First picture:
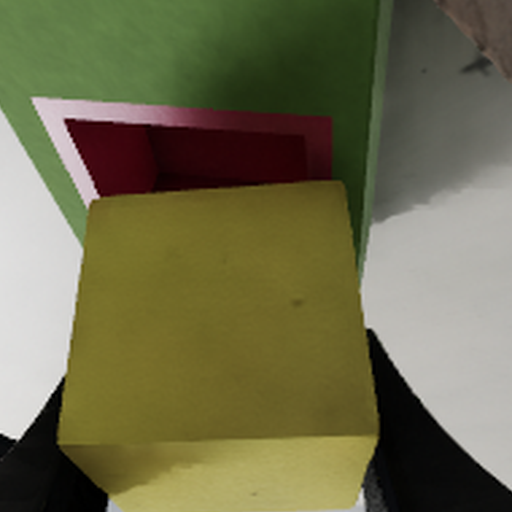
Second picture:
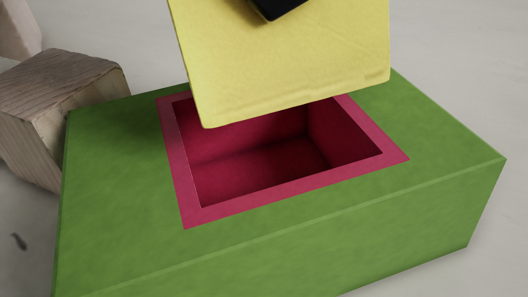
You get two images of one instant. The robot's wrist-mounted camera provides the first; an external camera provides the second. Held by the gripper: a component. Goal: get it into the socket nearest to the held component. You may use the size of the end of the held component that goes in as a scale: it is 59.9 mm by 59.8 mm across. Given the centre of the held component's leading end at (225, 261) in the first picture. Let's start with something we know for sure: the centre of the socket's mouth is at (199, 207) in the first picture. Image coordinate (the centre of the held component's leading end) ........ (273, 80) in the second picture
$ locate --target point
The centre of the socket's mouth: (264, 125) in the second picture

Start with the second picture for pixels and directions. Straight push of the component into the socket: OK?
No. Swing the component's tail end 5.3° right and 13.6° toward the camera, pivoting on its leading end. Twist it 2.4° counterclockwise, as seen from its tail end. Shift the component 4 mm left and 11 mm toward the camera. Then slide it straight in.

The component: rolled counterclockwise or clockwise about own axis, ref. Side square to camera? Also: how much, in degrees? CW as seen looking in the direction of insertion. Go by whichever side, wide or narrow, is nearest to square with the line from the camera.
counterclockwise, 13.0°
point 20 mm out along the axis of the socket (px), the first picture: (179, 267)
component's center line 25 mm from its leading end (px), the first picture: (226, 343)
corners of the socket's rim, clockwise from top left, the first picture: (60, 117), (305, 134), (311, 279), (127, 255)
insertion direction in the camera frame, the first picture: [0.24, -0.85, 0.46]
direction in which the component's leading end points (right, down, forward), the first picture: [0.00, -0.85, 0.53]
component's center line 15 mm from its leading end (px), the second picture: (266, 39)
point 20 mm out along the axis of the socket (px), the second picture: (260, 77)
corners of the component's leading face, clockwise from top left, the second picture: (187, 79), (318, 47), (390, 81), (203, 131)
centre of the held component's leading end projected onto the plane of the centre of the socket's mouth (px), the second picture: (275, 106)
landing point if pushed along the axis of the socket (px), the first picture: (235, 227)

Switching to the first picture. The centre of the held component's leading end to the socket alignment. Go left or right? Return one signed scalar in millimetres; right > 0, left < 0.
-11

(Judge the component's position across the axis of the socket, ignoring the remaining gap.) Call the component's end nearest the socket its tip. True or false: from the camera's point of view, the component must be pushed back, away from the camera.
False
